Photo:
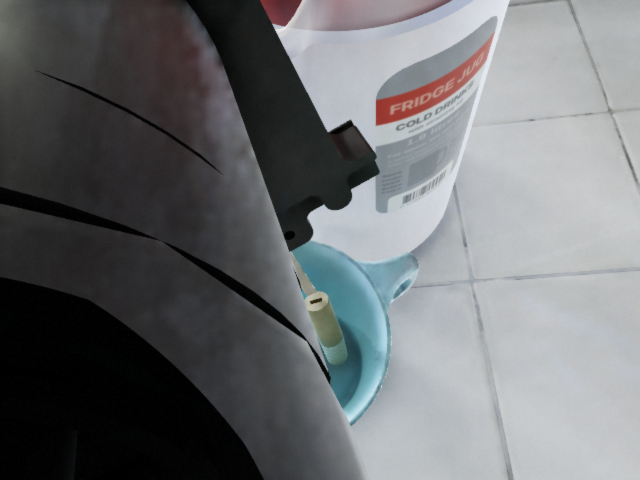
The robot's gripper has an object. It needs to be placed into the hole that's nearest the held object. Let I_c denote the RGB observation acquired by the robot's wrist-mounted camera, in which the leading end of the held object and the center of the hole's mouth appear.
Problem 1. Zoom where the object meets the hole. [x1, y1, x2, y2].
[270, 240, 370, 340]
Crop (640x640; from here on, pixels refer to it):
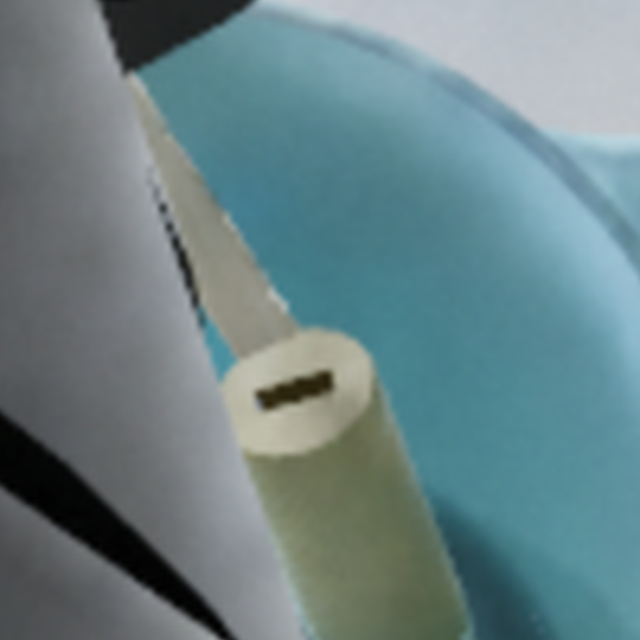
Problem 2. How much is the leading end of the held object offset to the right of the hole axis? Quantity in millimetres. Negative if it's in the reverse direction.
-0.4
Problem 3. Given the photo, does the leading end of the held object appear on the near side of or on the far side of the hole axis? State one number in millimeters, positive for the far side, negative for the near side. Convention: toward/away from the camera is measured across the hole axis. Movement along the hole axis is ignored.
1.9
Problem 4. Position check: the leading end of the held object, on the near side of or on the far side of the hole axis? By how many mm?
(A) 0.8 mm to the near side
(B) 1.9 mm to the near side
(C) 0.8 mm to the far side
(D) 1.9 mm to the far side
D
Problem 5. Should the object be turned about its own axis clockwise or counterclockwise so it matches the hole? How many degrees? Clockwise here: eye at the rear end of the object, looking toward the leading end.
Hard to tell from this view: somewhere between 19.0° clockwise and 11.0° counterclockwise. I'd look again from closer, or from another side.
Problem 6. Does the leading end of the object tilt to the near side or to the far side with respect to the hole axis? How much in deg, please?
near side, 11.4°
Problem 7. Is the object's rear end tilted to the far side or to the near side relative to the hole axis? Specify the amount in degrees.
far side, 11.4°
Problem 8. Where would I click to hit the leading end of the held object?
[268, 342]
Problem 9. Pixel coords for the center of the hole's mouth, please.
[294, 391]
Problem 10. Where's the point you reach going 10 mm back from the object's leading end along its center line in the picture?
[200, 239]
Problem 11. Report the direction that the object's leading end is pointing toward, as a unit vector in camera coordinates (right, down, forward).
[0.46, 0.76, 0.46]
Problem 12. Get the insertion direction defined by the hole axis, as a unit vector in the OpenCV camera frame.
[0.27, 0.73, 0.63]
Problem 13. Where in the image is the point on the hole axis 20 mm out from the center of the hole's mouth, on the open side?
[212, 194]
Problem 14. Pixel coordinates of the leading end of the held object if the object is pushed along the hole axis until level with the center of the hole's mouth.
[281, 375]
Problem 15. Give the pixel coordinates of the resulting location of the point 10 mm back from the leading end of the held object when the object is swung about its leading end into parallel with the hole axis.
[227, 245]
